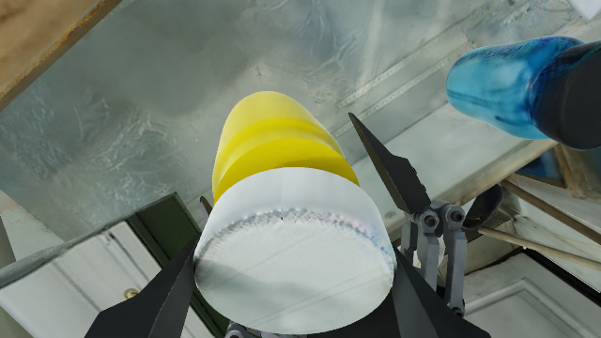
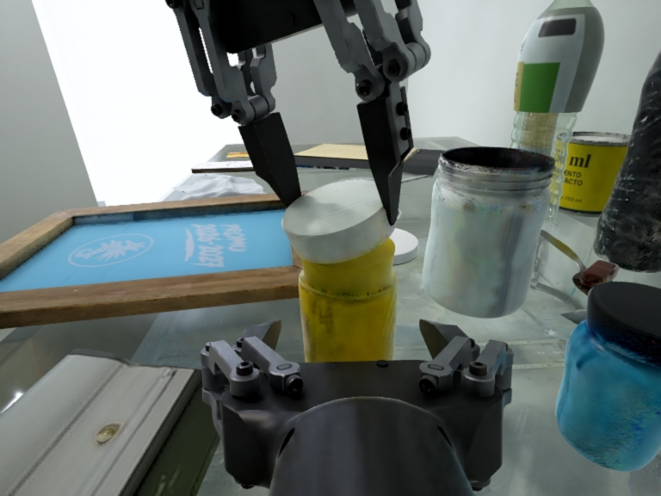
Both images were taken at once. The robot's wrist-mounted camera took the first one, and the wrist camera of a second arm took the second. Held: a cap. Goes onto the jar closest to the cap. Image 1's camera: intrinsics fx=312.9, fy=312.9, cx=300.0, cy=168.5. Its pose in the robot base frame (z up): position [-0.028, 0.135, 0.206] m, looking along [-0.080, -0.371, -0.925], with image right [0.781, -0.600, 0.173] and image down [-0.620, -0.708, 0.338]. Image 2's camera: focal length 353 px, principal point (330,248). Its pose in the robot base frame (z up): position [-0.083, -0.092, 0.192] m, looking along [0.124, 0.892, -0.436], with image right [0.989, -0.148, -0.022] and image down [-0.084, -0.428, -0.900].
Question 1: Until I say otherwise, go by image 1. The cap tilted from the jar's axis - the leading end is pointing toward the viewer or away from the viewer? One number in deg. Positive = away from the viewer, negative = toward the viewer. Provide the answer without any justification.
-12

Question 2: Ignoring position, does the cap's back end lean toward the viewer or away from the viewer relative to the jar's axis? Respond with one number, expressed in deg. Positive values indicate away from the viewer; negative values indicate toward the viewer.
12

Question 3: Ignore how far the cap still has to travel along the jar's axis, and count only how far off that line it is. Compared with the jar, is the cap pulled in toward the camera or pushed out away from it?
Pushed out

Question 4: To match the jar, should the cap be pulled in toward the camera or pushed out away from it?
Pulled in
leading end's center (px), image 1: (295,238)
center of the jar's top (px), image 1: (290,210)
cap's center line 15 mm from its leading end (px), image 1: (295,276)
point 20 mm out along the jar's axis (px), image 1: (299,241)
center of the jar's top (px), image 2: (347,245)
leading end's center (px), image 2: (343,229)
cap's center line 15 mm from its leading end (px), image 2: (335,206)
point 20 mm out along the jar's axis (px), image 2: (347,211)
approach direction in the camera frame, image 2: [0.02, 0.90, 0.44]
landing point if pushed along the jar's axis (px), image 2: (343,248)
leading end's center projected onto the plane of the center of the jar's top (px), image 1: (290,221)

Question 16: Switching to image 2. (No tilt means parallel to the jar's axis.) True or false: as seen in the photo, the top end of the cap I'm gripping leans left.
True

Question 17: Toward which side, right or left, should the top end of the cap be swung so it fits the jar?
right

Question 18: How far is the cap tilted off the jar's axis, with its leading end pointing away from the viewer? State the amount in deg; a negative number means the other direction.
9

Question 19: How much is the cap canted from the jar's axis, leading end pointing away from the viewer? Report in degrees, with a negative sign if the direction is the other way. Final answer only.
9

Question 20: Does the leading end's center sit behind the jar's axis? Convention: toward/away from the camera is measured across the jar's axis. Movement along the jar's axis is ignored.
no

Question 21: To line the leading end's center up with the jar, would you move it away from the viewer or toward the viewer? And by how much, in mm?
away, 4.0 mm
